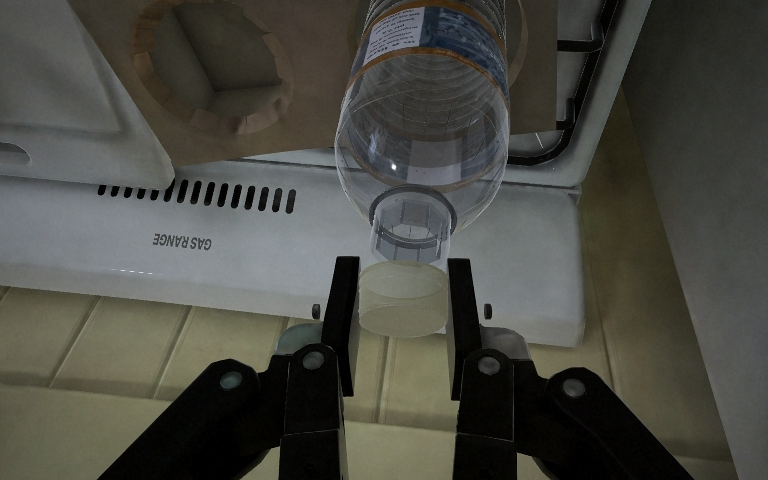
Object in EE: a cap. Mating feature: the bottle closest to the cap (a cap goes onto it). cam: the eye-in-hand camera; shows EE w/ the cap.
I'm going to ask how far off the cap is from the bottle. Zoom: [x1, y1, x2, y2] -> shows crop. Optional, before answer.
[340, 160, 520, 340]
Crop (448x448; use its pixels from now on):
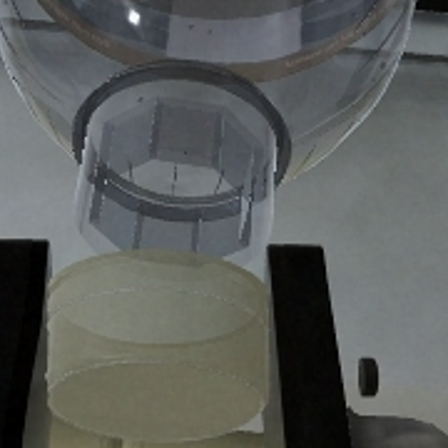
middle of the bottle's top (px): (172, 212)
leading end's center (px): (157, 301)
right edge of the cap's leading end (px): (270, 306)
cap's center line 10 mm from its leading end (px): (155, 378)
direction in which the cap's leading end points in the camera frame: [0.04, -0.87, 0.50]
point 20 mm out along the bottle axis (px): (157, 343)
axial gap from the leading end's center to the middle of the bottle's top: 10.8 mm
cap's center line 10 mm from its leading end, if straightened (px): (148, 369)
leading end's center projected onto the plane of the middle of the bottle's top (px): (165, 234)

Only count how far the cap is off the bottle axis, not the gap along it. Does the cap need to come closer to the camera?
Yes.

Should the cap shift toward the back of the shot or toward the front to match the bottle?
Toward the front

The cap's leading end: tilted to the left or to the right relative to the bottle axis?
left

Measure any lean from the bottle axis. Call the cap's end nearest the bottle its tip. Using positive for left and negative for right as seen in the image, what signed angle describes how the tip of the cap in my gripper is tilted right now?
5°

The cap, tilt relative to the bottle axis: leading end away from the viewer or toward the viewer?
toward
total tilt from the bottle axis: 13 degrees
